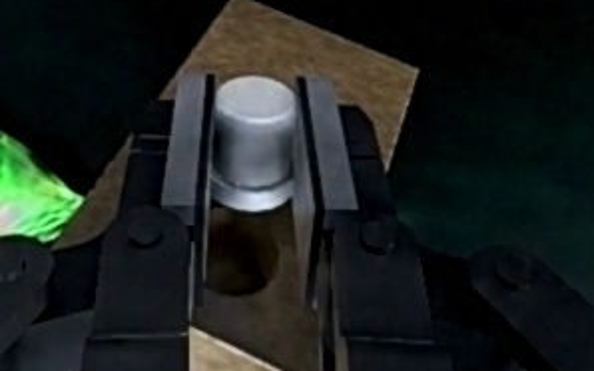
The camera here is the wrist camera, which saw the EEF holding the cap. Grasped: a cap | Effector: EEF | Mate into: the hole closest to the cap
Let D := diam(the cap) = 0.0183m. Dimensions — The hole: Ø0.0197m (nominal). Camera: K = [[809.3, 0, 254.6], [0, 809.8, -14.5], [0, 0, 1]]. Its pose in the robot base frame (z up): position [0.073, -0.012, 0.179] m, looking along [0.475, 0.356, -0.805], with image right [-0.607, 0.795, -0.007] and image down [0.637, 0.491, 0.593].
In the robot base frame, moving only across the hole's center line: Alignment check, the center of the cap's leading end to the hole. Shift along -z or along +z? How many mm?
+z, 7.7 mm
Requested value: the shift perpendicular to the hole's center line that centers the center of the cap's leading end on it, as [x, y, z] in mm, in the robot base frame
[0.4, -0.9, 7.7]
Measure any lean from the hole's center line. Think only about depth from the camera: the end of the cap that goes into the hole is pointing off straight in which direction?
Toward the camera
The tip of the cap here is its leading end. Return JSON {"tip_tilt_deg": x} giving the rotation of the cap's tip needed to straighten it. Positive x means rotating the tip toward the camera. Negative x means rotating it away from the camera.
{"tip_tilt_deg": -8}
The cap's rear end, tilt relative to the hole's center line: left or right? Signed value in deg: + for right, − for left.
-11
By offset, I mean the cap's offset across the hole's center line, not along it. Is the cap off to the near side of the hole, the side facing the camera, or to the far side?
far
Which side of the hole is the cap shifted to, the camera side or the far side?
The far side, 7.7 mm.
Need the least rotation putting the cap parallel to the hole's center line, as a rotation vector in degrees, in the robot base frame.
[-4, 9, -9]
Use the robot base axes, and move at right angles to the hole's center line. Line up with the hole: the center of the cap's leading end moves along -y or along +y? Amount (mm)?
-y, 0.9 mm
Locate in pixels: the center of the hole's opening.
(230, 250)
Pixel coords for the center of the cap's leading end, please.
(249, 179)
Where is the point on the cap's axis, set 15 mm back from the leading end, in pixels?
(254, 114)
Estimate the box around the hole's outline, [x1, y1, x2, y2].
[179, 208, 279, 296]
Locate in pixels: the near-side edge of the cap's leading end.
(236, 210)
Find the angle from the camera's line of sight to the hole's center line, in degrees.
37°
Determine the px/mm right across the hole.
5.2
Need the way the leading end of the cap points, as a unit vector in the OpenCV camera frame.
[-0.07, 0.90, 0.44]
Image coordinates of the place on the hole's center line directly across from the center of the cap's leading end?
(243, 211)
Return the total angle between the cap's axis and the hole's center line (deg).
13°
